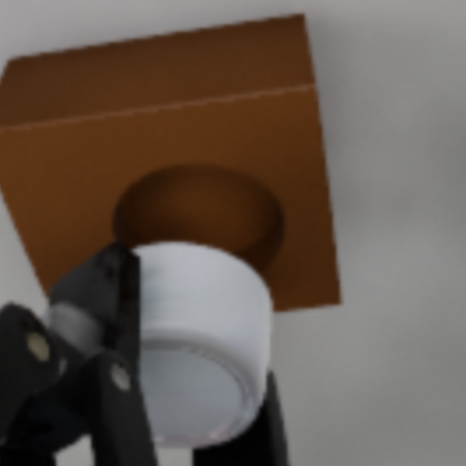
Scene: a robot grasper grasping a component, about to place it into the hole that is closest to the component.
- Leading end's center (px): (179, 309)
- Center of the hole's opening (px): (199, 232)
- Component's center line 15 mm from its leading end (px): (173, 358)
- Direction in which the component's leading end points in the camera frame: [0.07, -0.53, 0.84]
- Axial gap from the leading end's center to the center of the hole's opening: 27.9 mm
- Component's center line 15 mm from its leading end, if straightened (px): (175, 358)
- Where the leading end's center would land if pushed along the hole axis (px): (185, 231)
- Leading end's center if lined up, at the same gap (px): (194, 310)
